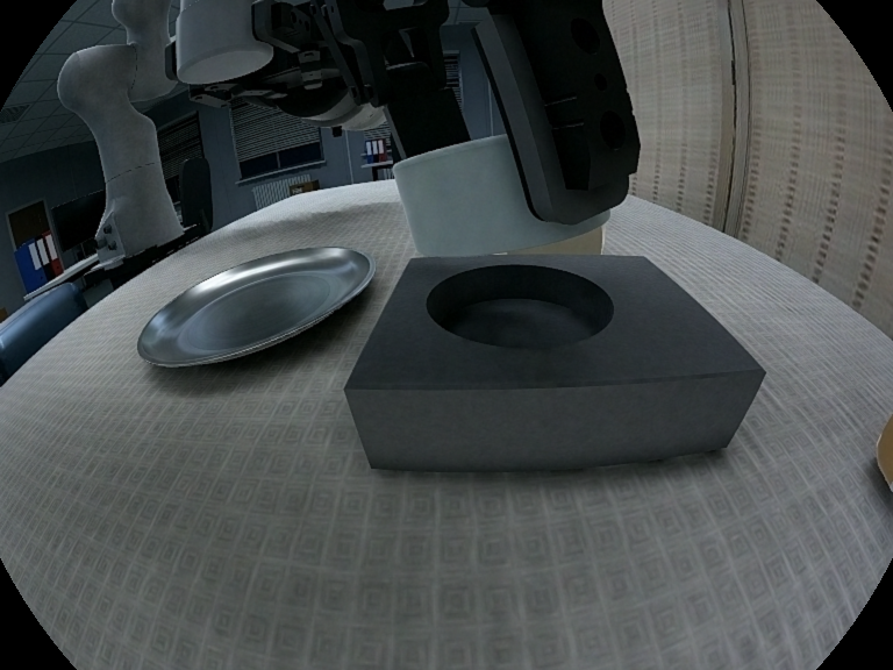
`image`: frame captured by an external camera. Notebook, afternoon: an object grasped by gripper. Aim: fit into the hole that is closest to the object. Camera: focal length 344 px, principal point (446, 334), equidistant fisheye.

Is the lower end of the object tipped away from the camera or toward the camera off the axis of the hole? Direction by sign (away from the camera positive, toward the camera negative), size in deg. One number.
0
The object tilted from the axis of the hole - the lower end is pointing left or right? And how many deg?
Right, 10 degrees
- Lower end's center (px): (511, 223)
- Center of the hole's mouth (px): (520, 296)
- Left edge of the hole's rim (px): (428, 294)
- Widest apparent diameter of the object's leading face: 197 px
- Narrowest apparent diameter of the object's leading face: 44 px
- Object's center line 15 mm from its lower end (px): (499, 167)
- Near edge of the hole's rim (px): (520, 348)
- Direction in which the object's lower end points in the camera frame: [0.24, 0.85, 0.47]
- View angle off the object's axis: 78 degrees
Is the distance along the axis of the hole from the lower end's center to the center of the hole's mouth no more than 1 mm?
No
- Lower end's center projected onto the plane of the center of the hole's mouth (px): (511, 295)
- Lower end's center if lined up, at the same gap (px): (521, 223)
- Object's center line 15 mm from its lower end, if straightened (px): (510, 167)
